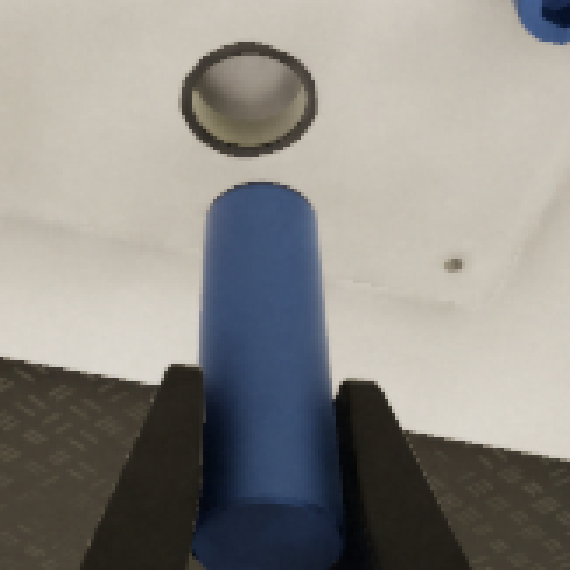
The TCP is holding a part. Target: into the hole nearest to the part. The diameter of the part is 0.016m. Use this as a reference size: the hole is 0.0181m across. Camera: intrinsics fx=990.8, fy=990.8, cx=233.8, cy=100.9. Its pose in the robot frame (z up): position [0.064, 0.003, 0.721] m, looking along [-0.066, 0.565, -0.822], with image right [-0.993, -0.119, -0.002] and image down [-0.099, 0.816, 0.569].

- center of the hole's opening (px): (249, 103)
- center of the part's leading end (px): (260, 222)
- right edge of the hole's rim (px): (306, 101)
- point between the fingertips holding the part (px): (257, 392)
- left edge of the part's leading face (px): (204, 223)
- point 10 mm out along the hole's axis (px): (249, 141)
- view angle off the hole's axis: 35°
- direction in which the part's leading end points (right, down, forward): [0.01, -0.57, 0.82]
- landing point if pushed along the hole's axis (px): (257, 121)
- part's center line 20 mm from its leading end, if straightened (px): (264, 330)

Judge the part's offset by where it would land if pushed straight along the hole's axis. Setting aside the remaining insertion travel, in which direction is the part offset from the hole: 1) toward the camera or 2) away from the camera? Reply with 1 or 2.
2

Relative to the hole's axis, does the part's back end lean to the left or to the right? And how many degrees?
0°

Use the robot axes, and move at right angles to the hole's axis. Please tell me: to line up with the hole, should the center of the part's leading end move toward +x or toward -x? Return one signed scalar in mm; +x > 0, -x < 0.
1.9

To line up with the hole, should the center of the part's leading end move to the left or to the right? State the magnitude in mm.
1.3 mm left

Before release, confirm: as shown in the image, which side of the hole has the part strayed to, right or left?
Right

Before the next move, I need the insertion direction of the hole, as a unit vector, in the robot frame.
[0.00, 0.00, -1.00]

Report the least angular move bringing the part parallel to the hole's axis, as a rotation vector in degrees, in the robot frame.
[0, 0, 0]

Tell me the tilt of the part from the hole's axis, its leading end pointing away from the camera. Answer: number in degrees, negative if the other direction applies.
0

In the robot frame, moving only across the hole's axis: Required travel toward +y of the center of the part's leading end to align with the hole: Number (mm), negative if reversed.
-3.5
